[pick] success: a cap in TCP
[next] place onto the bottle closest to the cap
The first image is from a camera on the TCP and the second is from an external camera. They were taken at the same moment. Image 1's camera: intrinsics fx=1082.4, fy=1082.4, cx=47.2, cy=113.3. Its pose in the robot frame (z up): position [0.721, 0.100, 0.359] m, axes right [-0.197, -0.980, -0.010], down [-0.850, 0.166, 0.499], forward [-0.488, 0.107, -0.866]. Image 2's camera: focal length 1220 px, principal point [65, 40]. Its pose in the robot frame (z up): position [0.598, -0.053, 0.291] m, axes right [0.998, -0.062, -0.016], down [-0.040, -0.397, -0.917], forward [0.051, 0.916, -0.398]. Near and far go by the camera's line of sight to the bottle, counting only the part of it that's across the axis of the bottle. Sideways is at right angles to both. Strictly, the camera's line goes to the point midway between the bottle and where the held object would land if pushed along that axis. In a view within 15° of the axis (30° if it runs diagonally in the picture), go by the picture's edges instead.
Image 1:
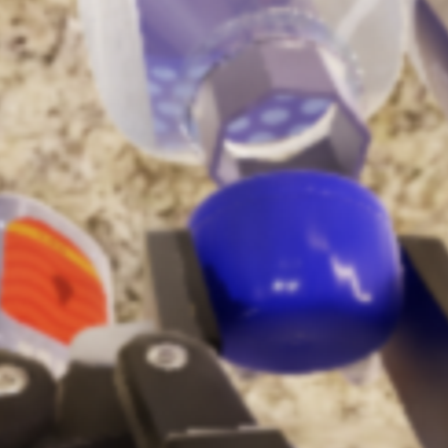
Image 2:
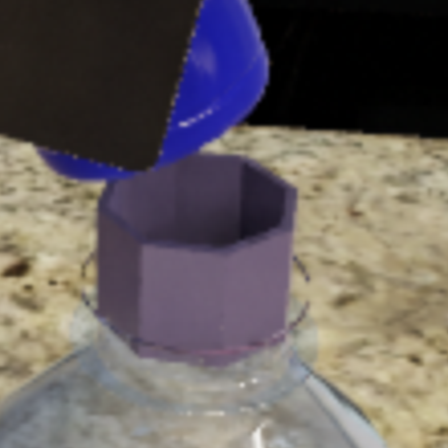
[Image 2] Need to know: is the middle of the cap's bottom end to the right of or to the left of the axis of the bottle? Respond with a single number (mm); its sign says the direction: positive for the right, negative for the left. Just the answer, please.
-5
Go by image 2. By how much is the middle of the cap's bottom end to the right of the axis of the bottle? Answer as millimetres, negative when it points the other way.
-5
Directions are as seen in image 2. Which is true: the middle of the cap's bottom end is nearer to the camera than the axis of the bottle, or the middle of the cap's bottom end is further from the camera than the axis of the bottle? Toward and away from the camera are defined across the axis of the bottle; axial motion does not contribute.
further
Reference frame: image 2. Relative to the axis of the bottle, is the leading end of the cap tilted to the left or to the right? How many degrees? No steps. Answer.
right, 24°
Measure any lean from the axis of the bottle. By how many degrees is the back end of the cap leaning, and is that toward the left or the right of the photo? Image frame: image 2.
24°, toward the left.
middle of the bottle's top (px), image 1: [289, 157]
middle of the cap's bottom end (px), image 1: [284, 220]
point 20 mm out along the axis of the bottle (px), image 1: [314, 230]
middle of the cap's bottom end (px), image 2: [157, 117]
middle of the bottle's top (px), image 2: [197, 197]
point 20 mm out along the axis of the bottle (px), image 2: [202, 55]
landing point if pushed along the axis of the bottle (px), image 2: [156, 187]
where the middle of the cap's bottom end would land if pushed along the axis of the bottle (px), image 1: [273, 184]
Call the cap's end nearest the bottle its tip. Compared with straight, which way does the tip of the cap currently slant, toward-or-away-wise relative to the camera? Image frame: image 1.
Toward the camera
